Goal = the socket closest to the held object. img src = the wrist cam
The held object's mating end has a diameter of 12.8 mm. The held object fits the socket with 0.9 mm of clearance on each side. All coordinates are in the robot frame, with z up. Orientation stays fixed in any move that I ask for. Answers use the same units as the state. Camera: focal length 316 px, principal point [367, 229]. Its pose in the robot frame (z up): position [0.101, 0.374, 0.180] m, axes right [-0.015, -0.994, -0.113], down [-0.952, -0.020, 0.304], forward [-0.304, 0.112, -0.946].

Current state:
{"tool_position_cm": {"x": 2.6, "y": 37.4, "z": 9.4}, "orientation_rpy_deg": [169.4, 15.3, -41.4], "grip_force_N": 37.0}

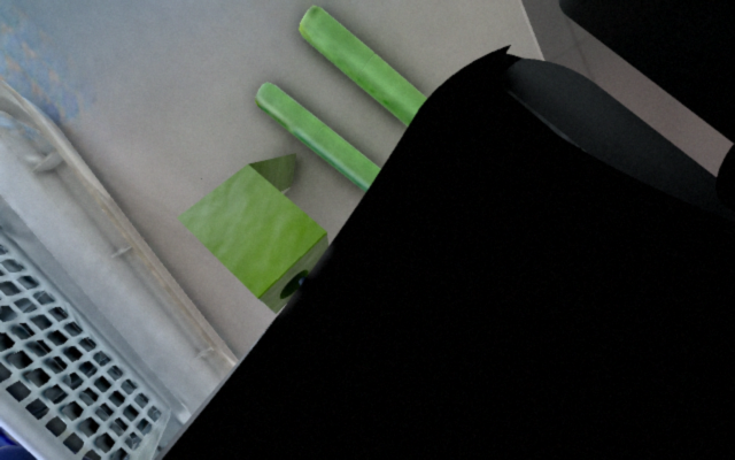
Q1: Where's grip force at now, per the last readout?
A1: 37.0 N
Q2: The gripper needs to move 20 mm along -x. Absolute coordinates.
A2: {"x": 0.6, "y": 37.4, "z": 9.4}
